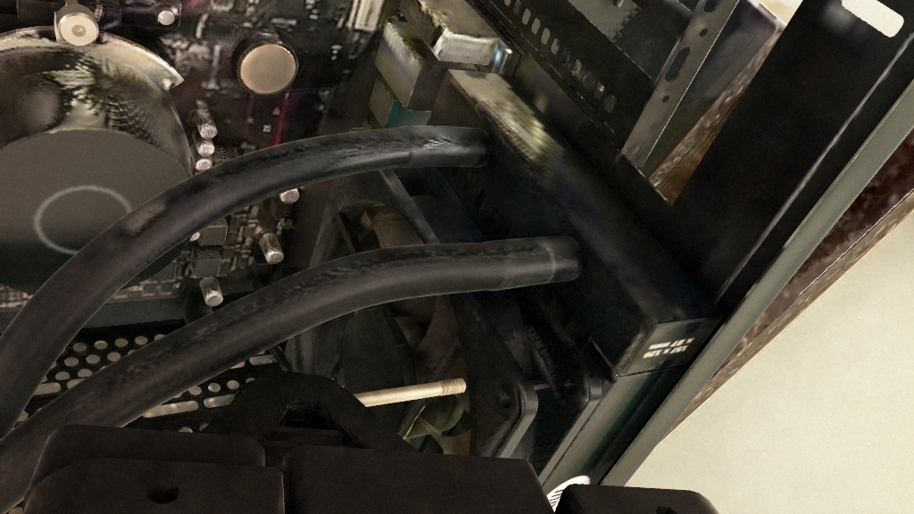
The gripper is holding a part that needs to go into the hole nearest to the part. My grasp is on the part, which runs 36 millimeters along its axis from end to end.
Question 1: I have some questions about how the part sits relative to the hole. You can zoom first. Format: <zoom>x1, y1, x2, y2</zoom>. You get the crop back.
<zoom>310, 240, 560, 490</zoom>
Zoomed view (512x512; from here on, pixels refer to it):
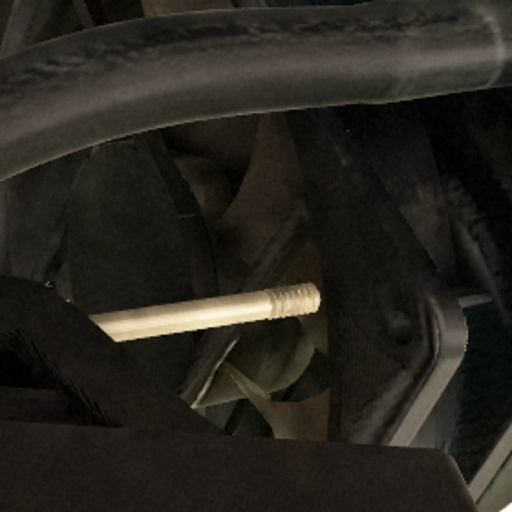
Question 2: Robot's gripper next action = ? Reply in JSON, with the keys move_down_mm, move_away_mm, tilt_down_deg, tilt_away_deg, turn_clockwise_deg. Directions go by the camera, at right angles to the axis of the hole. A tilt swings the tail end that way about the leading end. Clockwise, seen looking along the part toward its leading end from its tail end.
{"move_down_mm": 5.4, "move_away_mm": 2.9, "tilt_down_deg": 1, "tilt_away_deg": -1, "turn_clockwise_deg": 0}
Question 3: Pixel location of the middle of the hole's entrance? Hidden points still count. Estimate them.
[401, 328]
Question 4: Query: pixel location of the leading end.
[315, 297]
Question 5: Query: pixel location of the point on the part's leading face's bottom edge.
[317, 312]
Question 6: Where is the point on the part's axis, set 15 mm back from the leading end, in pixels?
[198, 314]
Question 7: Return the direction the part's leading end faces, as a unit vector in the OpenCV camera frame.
[0.86, -0.04, 0.51]
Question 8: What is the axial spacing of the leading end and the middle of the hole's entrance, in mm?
13
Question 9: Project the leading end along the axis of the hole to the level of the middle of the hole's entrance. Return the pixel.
[406, 281]
